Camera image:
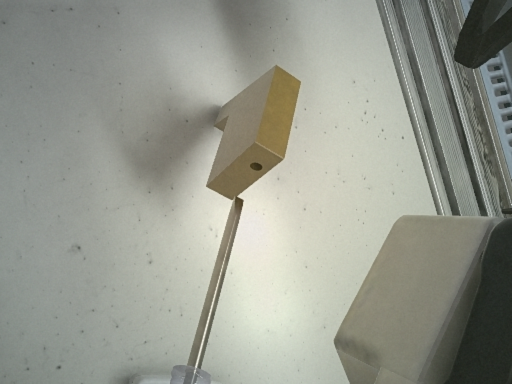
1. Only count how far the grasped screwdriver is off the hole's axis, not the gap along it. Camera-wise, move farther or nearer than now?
Farther
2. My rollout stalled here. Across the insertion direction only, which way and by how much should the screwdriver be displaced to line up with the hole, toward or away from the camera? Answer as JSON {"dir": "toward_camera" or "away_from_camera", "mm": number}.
{"dir": "away_from_camera", "mm": 2.2}
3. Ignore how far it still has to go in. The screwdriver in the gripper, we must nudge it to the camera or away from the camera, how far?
Away from the camera, 2.2 mm.
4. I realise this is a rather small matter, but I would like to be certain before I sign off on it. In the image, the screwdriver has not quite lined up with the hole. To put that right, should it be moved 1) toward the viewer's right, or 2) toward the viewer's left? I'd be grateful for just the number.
1
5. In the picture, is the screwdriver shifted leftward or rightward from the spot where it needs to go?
It's shifted leftward.
